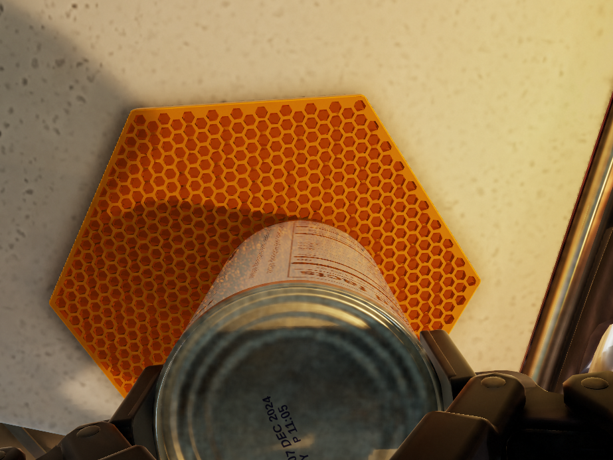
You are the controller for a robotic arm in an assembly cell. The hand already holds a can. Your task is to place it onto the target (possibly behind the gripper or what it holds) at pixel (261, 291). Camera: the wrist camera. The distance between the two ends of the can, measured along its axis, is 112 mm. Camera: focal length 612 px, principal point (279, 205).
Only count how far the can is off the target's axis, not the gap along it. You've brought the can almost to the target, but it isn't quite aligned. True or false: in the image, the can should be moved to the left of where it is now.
True

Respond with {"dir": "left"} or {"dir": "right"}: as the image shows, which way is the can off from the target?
{"dir": "right"}

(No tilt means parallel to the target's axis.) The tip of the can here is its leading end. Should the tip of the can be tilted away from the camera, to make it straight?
No
